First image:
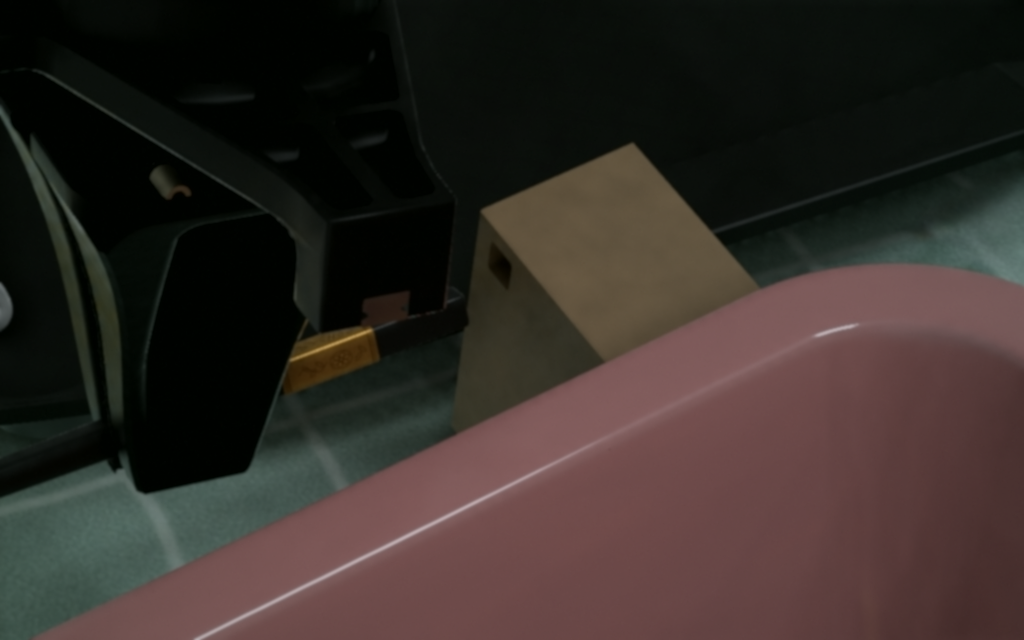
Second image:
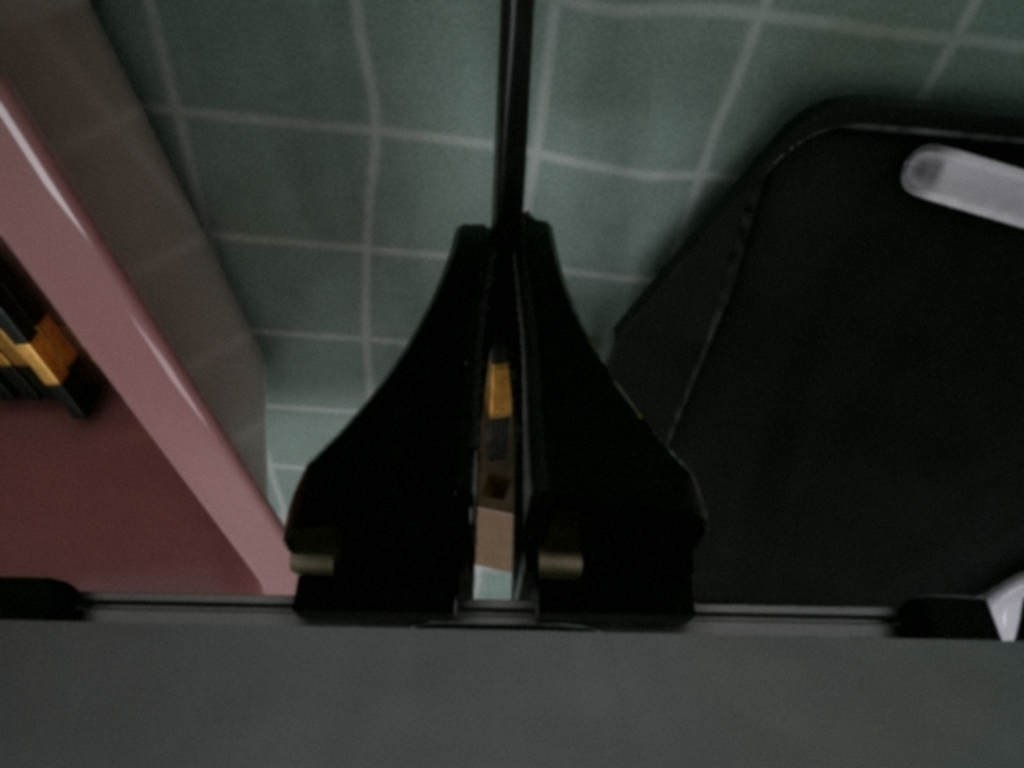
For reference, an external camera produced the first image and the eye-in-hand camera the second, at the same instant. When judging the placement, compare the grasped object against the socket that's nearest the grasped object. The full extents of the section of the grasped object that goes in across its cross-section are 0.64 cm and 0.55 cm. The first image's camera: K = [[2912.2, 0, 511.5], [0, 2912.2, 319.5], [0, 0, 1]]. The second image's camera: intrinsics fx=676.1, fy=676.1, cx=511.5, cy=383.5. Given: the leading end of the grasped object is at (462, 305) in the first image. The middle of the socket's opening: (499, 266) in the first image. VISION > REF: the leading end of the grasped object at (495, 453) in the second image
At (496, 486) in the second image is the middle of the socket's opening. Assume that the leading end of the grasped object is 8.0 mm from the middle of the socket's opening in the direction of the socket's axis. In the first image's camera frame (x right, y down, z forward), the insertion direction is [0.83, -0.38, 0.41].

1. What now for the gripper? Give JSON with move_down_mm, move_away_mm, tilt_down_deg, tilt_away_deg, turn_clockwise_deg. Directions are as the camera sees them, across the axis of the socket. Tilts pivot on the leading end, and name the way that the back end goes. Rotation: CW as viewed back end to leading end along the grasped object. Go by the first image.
{"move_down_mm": -3.6, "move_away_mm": -3.8, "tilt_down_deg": 4, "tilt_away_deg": -6, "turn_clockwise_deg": 29}

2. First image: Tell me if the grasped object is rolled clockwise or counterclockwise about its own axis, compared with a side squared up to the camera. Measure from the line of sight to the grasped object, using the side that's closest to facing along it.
clockwise

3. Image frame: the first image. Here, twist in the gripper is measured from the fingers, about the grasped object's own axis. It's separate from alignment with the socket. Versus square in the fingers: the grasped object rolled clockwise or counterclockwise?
counterclockwise
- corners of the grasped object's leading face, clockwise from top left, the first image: (452, 284), (465, 294), (472, 326), (459, 316)
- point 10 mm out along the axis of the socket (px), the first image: (452, 287)
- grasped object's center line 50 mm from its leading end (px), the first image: (201, 402)
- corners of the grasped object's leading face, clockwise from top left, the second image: (482, 445), (502, 442), (508, 460), (487, 464)
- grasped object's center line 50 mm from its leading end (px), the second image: (502, 306)
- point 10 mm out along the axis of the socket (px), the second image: (492, 464)
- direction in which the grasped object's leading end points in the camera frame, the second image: [-0.05, 0.70, 0.71]
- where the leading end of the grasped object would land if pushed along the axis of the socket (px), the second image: (498, 470)
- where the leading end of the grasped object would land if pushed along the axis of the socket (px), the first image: (500, 288)

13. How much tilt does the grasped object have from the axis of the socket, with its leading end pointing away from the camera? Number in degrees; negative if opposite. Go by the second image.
-0.2
